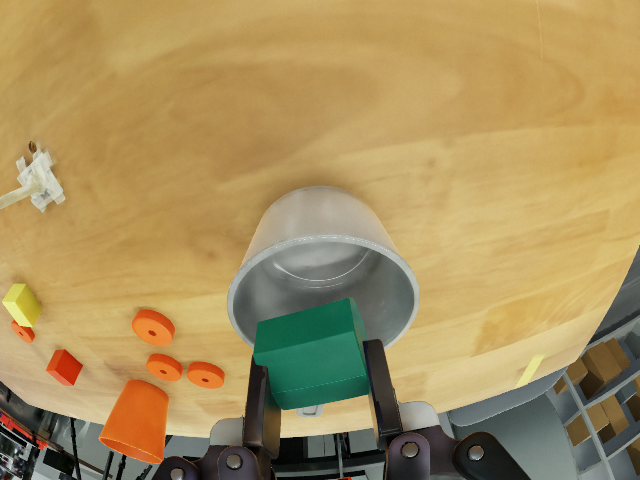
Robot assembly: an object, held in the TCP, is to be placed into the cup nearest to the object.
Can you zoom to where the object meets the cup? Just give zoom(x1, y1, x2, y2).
zoom(100, 130, 450, 480)
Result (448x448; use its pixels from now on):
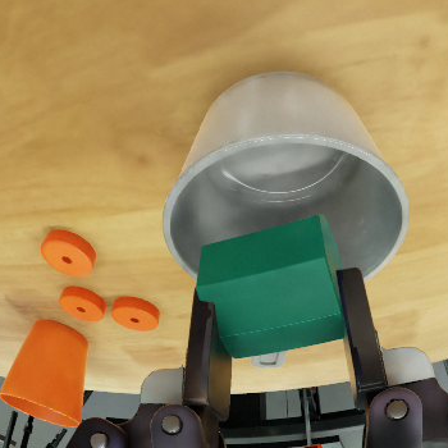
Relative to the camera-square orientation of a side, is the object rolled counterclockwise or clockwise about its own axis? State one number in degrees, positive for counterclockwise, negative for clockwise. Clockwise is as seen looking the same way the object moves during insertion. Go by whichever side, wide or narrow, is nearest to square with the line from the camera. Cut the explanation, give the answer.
18
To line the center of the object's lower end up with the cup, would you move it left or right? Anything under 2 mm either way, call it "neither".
Right
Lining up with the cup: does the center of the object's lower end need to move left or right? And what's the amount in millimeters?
3 mm right
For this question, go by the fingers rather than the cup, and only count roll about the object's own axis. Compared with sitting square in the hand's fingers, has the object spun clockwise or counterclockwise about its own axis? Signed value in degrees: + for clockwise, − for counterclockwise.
-13
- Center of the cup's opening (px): (287, 240)
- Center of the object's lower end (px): (277, 243)
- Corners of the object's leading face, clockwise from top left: (216, 239), (323, 210), (337, 244), (239, 270)
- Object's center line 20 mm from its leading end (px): (280, 291)
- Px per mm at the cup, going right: 2.9
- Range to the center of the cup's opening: 13.4 cm
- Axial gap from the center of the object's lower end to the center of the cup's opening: 1 mm
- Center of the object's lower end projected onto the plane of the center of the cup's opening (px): (277, 240)
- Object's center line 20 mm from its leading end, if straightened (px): (280, 291)
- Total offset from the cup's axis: 3 mm
